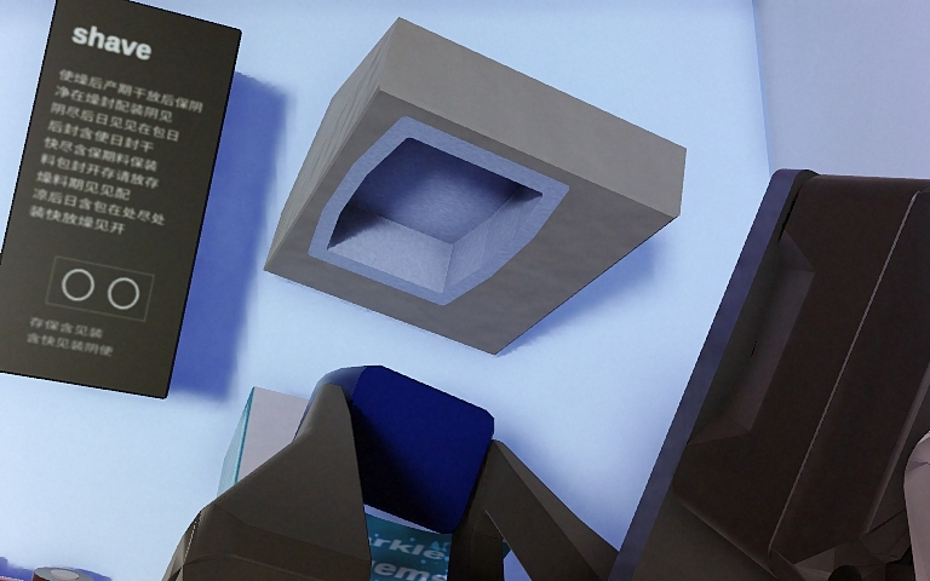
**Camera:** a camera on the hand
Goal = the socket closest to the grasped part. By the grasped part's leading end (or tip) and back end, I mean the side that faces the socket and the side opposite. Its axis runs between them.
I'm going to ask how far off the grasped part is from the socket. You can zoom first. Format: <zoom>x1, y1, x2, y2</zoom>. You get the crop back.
<zoom>200, 0, 720, 520</zoom>
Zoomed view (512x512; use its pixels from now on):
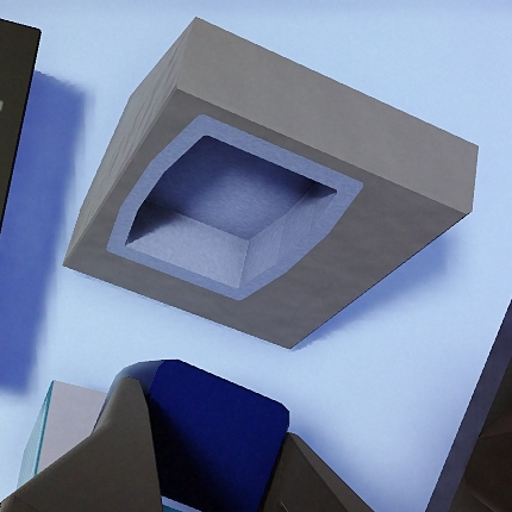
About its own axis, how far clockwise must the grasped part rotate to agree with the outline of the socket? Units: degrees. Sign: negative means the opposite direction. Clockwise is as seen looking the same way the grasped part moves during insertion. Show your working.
Across its leading end, its midline runs from x=131, y=360 to x=261, y=415
Matched to the socket, that would run from x=132, y=360 to x=261, y=415
So it's rolled about 2° counterclockwise
Final answer: 2
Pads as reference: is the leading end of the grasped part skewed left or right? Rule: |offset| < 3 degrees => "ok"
Right
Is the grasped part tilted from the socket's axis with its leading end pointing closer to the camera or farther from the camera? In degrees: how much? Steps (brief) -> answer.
If it were straight, the grasped part would be seen about 68° from end-on
It's seen about 82° from end-on
Its back end leans 82 - 68 = 14° farther from the camera, so its leading end points closer to the camera
Final answer: 14 degrees closer
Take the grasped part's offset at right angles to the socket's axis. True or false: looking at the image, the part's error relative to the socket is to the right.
True
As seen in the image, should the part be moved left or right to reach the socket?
Left
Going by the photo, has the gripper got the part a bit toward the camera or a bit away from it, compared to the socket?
A bit away from the camera, 1.8 mm.
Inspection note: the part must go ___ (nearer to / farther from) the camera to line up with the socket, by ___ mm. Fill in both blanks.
Nearer to, 1.8 mm
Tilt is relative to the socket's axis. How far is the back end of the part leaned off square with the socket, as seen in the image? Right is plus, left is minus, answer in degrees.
-8°
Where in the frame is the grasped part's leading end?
x=197, y=388
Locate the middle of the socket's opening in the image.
x=223, y=220
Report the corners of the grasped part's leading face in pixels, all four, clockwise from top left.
x=110, y=368, x=157, y=349, x=303, y=411, x=228, y=417
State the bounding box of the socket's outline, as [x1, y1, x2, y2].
[115, 129, 348, 292]
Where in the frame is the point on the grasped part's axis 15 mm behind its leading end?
x=171, y=456
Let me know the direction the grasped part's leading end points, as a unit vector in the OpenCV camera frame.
[0.34, -0.90, 0.25]
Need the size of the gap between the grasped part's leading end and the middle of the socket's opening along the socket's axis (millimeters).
39.8
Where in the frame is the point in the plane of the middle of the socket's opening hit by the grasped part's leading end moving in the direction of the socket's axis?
x=235, y=227
